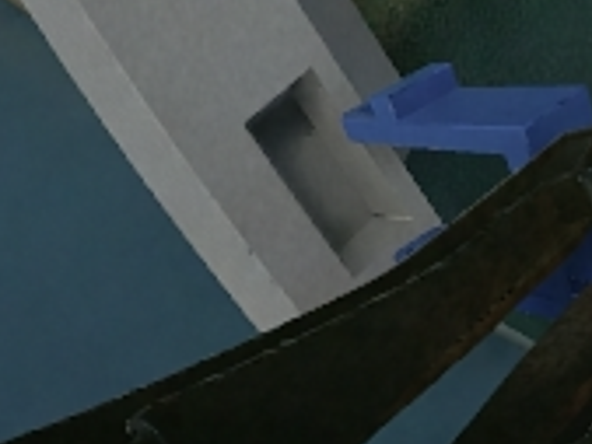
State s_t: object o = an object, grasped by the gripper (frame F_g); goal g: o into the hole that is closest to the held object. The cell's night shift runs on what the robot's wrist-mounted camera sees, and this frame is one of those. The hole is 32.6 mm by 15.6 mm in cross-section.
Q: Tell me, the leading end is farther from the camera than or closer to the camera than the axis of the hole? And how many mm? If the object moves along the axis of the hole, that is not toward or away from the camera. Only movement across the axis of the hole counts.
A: 11 mm farther
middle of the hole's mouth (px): [332, 175]
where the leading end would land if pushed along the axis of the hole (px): [387, 183]
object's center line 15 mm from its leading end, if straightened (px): [450, 184]
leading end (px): [392, 183]

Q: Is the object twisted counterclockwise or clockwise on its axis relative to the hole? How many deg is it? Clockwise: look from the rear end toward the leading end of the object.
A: 13° clockwise
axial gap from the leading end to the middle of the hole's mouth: 2 mm
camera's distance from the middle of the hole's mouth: 14.6 cm
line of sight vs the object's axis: 36°
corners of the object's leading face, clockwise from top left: [335, 116], [389, 88], [444, 243], [395, 275]
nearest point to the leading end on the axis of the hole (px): [337, 175]

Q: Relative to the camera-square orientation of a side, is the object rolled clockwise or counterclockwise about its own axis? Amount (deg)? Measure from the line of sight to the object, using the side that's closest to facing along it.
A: 34° counterclockwise
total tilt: 4°
